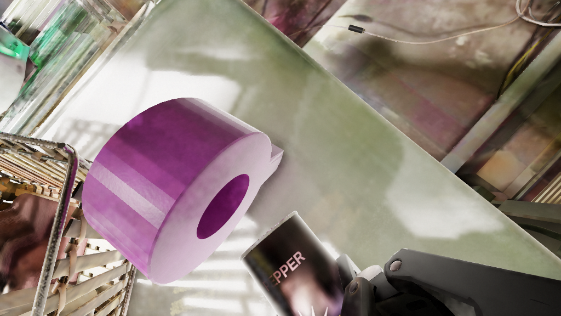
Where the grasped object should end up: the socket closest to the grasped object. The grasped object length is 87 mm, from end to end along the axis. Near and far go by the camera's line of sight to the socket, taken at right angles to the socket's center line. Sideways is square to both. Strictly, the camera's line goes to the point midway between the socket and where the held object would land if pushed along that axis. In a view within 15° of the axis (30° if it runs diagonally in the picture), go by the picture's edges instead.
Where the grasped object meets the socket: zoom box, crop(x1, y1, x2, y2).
crop(140, 46, 410, 316)
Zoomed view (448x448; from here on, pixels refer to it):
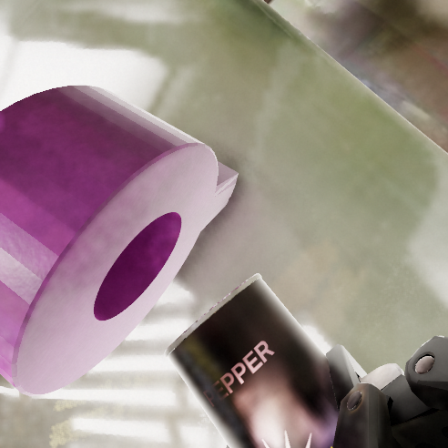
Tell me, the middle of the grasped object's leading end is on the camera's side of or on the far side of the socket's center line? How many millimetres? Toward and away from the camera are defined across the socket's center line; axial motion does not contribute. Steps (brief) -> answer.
Leading end at x=213, y=311, socket at x=142, y=265
Gap along the axis ≈ 28.4 mm
Pushed straight in, it lands at x=152, y=268
Its miss has a component of 9.9 px away from the camera
Scale that way ≈ 0.87 px/mm
Offset = 9.9 / 0.87 = 11.4 mm
=> far side, 11.4 mm
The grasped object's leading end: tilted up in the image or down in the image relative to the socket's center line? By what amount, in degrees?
up, 18°
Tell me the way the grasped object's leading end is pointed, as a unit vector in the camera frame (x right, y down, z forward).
[-0.63, -0.72, 0.29]
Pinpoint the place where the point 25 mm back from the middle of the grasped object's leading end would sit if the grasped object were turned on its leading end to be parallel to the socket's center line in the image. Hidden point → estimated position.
x=273, y=353
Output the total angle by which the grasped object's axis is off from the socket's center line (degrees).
18°
